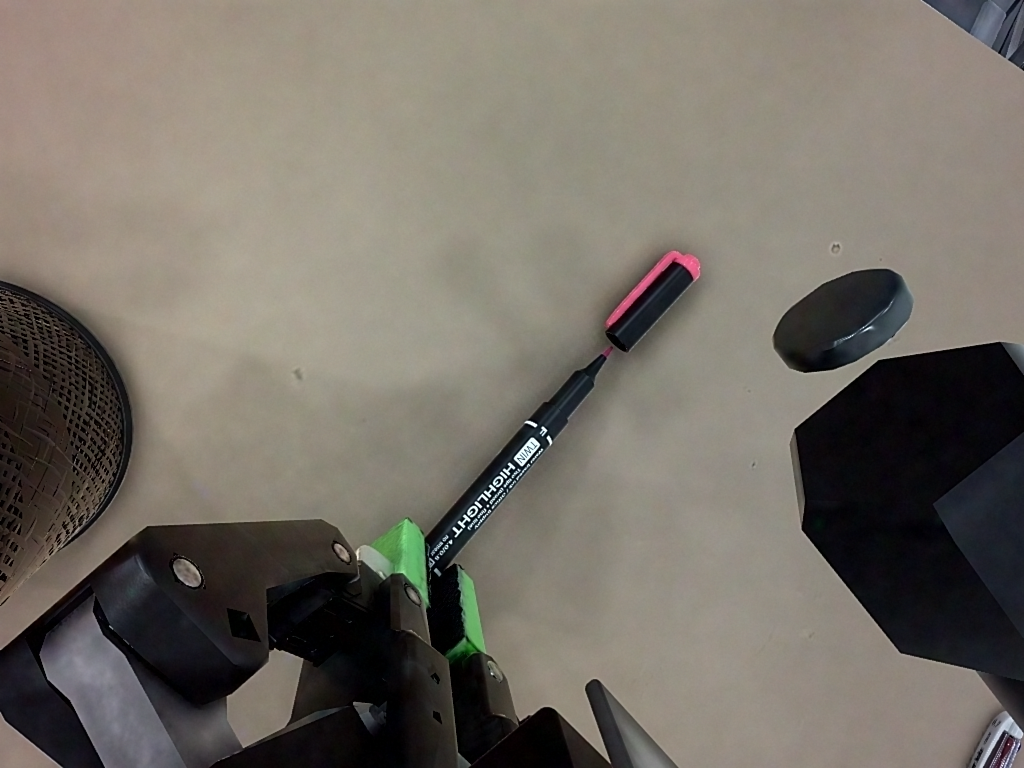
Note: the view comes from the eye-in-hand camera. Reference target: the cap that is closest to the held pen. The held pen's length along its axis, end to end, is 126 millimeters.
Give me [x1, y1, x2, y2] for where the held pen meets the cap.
[540, 300, 650, 410]
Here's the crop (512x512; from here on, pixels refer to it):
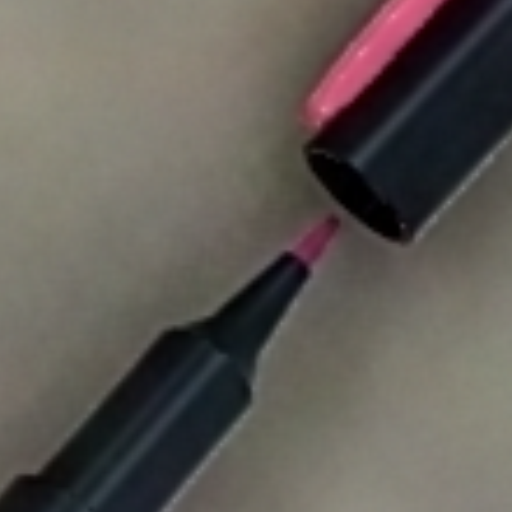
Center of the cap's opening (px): (356, 195)
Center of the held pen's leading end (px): (337, 217)
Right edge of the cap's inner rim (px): (400, 237)
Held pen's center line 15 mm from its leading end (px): (212, 362)
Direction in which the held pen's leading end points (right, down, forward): [0.63, -0.69, 0.35]
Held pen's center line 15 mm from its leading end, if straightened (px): (194, 368)
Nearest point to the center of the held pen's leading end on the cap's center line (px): (332, 221)
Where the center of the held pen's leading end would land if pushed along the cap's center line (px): (361, 191)
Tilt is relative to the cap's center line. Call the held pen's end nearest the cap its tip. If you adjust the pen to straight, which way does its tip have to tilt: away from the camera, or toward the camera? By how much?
Toward the camera, 14 degrees
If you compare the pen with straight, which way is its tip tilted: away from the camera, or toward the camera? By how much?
Away from the camera, 14 degrees
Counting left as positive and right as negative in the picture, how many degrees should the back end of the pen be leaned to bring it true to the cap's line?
2°
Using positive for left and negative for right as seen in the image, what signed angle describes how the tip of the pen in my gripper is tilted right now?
2°
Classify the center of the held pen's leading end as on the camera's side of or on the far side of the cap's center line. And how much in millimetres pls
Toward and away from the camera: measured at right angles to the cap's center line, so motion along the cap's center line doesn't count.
1.9 mm to the camera's side
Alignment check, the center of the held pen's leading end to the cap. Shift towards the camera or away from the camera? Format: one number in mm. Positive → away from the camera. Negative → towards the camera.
1.9
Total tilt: 15°
